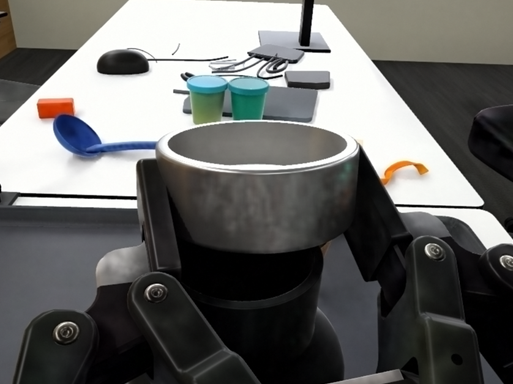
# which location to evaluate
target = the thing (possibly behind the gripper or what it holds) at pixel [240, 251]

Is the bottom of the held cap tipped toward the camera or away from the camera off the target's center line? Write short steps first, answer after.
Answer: Bottom at (256, 212)
20 mm back along its center line: (257, 147)
If it were straight, that would be at (260, 151)
The difference has a component of 5.1 px away from the camera
At about 1.52 px/mm, that's 5.1 / 1.52 = 3.4 mm
Its upper end leans asin(3.4 / 20) = 10° that way, so its bottom points toward the camera
So: Toward
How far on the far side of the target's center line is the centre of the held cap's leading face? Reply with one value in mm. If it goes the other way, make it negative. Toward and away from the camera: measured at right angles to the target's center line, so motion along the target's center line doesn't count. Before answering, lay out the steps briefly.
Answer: Bottom at (256, 212), target at (240, 251)
Gap along the axis ≈ 8.7 mm
Pushed straight on, it lands at (255, 237)
Its miss has a component of 14.9 px away from the camera
Scale that way ≈ 1.95 px/mm
Offset = 14.9 / 1.95 = 7.6 mm
So: 7.6
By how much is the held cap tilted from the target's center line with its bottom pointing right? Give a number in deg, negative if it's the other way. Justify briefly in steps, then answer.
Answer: Bottom at (256, 212)
20 mm back along its center line: (257, 147)
If it were straight, that would be at (260, 151)
The difference has a component of 3.4 px left
At about 3.6 px/mm, that's 3.4 / 3.6 = 0.9 mm
Its upper end leans asin(0.9 / 20) = 3° that way, so its bottom points right
So: 3
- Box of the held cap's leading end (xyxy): [160, 182, 352, 256]
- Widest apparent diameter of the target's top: 168 px
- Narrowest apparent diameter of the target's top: 100 px
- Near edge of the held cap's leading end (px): (254, 256)
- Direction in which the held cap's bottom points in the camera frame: [0.00, 0.93, 0.37]
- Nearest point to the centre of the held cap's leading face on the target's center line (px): (241, 226)
